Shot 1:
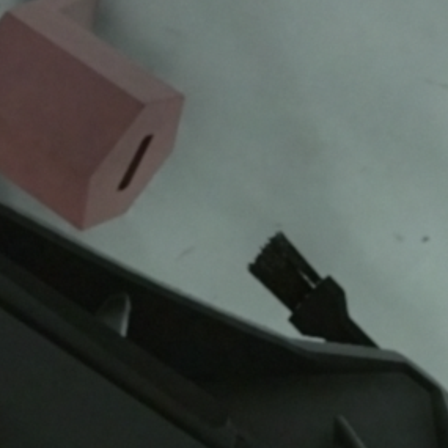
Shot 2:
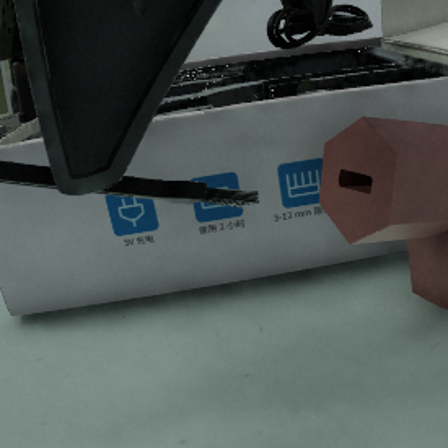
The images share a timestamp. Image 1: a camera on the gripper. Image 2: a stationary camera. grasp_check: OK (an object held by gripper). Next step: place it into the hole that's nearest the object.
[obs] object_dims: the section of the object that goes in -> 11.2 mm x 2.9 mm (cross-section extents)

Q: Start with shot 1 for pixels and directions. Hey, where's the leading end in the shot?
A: (260, 247)
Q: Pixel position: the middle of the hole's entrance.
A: (135, 163)
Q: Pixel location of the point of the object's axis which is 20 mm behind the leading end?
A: (335, 326)
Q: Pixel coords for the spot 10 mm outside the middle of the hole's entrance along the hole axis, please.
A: (177, 192)
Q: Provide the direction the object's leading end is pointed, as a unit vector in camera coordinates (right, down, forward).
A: [-0.69, -0.70, 0.21]
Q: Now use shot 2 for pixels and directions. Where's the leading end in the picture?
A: (252, 199)
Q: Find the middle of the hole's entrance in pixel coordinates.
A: (354, 181)
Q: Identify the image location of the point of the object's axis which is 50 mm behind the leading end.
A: (22, 174)
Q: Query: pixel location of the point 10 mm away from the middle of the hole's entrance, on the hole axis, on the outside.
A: (322, 181)
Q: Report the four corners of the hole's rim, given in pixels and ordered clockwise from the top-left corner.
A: (339, 168), (373, 176), (371, 194), (337, 186)
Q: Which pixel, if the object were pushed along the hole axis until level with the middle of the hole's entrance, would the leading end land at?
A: (349, 197)
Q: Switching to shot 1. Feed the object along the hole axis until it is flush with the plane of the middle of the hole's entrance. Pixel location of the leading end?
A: (142, 166)
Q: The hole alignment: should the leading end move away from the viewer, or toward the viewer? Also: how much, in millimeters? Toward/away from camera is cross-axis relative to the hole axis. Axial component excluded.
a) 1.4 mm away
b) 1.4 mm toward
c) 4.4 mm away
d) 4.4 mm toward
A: d
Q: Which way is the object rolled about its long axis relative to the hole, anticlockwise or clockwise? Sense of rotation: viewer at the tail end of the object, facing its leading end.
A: Anticlockwise
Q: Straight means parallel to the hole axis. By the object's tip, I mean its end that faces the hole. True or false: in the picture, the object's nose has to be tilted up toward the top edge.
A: False
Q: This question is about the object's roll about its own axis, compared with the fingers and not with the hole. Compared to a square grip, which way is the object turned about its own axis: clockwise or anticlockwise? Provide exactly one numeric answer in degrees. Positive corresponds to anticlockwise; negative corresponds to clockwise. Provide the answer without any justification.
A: 15
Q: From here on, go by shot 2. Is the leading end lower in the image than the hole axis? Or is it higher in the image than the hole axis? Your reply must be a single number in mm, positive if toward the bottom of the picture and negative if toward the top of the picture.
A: 3.9
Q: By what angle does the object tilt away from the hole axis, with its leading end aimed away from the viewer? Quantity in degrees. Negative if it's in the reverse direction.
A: -10
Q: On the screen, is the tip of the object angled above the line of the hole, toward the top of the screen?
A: No
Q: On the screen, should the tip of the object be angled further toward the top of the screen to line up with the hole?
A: Yes
